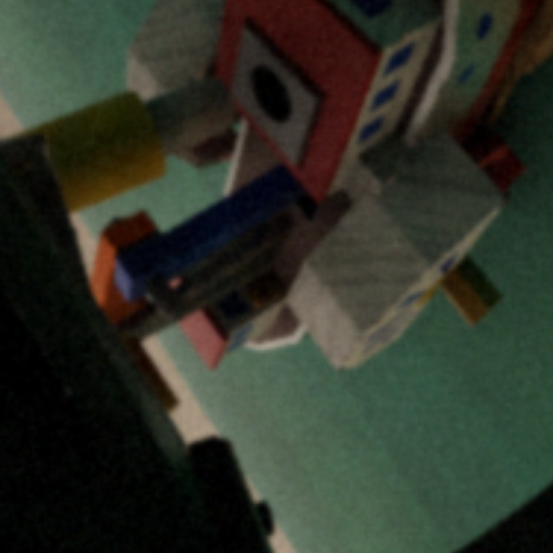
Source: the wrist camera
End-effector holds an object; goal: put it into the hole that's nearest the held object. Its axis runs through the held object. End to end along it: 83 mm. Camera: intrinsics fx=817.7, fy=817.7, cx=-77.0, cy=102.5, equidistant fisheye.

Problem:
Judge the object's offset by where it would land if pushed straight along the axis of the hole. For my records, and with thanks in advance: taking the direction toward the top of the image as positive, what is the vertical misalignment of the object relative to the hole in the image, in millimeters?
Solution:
+4.0 mm
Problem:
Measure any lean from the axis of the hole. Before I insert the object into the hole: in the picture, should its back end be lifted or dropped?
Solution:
Dropped
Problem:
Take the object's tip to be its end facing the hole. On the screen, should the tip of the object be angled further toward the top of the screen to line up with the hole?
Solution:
Yes
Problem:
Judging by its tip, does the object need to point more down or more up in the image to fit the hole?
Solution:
up
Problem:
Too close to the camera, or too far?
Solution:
Too far.
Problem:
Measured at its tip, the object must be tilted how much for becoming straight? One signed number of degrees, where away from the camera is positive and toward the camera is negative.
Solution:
+8°
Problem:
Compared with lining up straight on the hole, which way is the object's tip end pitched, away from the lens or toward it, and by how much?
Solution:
Toward the lens, 8°
